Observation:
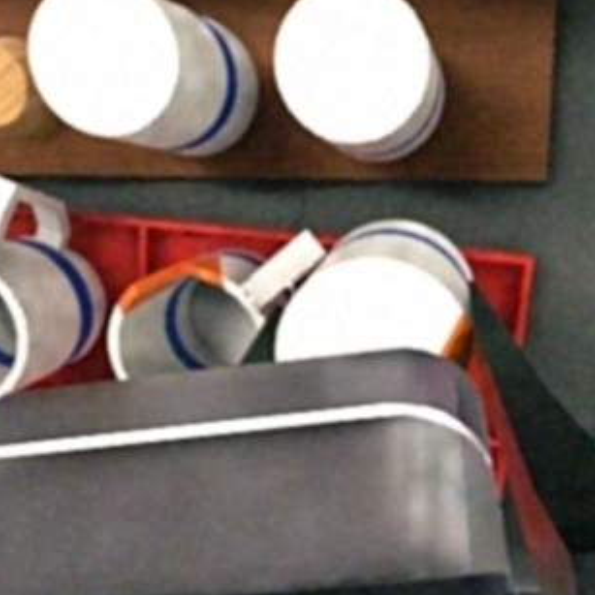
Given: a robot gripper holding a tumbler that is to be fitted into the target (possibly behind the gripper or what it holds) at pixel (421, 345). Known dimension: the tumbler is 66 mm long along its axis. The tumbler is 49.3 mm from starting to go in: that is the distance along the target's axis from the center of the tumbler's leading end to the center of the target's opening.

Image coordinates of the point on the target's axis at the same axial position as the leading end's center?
(416, 385)
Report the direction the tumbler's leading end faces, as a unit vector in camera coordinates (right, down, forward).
[0.04, -0.20, 0.98]
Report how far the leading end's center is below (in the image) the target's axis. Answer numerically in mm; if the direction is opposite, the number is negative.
-28.9
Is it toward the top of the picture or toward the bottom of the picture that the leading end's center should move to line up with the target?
down
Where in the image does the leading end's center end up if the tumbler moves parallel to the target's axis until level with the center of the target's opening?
(404, 276)
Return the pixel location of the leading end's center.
(395, 300)
